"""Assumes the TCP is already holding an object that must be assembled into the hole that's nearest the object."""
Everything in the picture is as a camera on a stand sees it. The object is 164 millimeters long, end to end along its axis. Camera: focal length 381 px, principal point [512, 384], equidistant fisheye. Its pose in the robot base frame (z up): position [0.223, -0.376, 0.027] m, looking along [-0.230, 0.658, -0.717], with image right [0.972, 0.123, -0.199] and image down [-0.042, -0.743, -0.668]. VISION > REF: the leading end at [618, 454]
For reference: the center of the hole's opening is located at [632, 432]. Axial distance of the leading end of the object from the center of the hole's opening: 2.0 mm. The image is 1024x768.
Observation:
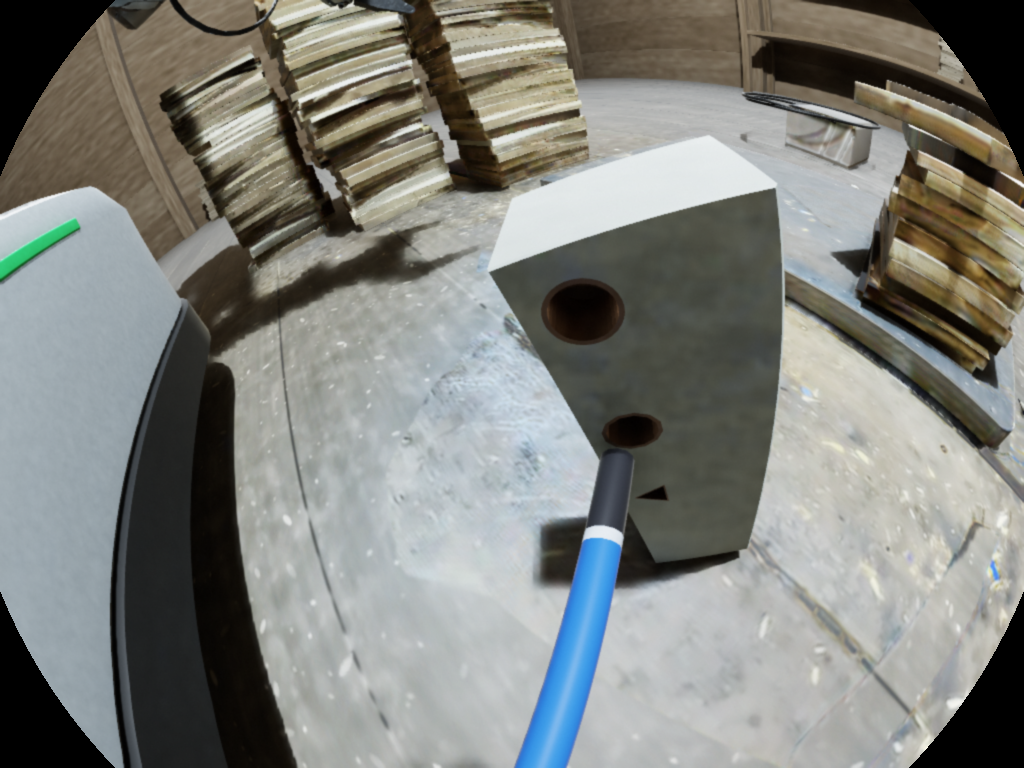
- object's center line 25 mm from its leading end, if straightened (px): [619, 565]
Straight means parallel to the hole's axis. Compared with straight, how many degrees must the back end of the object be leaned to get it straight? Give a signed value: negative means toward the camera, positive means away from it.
+8°
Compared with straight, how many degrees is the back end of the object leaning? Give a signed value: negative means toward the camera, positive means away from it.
-8°
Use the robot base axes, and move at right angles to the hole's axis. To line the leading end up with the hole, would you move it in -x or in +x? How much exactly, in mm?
+x, 3.0 mm
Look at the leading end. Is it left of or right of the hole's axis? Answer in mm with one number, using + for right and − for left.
-3.4
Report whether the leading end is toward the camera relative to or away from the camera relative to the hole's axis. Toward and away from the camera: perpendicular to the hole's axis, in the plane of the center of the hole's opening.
away
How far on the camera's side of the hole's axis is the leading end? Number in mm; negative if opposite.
-5.2
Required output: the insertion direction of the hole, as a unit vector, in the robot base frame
[0.00, 1.00, 0.00]
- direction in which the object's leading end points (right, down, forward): [0.30, -0.65, 0.70]
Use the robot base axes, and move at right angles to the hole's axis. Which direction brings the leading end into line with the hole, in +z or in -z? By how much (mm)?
+z, 5.4 mm
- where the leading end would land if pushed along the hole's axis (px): [617, 446]
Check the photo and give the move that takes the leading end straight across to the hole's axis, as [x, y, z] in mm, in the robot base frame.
[3.0, 0.0, 5.4]
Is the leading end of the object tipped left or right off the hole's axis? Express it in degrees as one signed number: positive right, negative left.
8
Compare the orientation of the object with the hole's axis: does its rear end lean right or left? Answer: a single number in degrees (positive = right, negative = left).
-8
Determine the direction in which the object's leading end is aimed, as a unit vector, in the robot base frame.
[0.16, 0.98, -0.13]
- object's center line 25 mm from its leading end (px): [599, 558]
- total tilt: 12 degrees
